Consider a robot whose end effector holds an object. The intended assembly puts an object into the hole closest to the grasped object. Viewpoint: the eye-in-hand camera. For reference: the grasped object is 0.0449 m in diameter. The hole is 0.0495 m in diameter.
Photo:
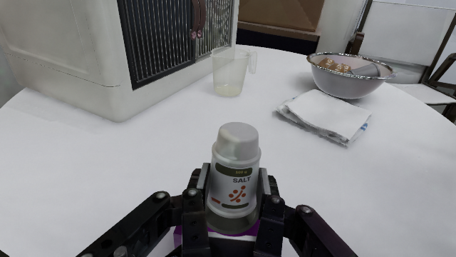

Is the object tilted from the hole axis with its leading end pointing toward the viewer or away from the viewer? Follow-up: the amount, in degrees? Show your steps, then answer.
If it were straight, the object would be seen about 39° from end-on
It's seen about 46° from end-on
Its rear end leans 46 - 39 = 7° away from the viewer, so its leading end points toward the viewer
Answer: toward, 7°

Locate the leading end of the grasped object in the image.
(230, 198)

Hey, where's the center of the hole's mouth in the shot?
(228, 205)

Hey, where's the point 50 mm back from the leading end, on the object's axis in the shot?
(236, 149)

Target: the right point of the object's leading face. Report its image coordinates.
(256, 201)

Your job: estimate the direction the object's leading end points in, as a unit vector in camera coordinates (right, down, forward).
[-0.08, 0.89, 0.45]

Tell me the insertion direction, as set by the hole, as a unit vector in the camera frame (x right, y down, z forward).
[-0.08, 0.83, 0.55]

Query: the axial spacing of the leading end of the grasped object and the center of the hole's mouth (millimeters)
9.3 mm

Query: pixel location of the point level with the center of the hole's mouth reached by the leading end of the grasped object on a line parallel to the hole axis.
(230, 205)

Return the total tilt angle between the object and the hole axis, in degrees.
7°
